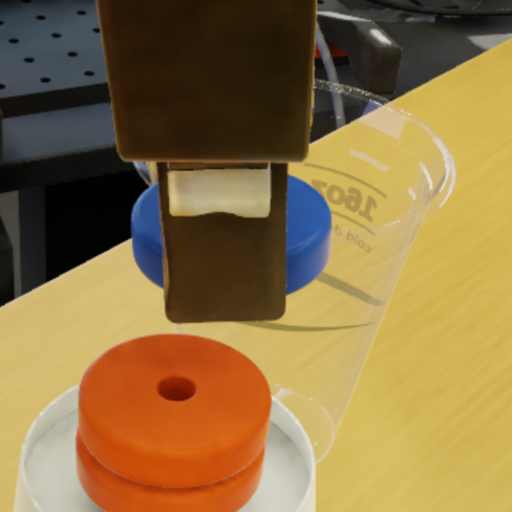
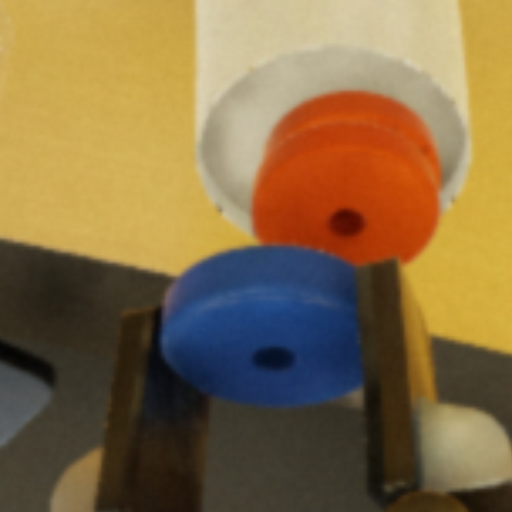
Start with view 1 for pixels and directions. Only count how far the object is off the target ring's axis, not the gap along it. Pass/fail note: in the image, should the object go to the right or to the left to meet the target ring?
To the left
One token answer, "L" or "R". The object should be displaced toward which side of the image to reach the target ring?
L
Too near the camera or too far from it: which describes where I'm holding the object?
Too far from it.
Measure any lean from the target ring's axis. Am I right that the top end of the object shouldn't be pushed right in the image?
No
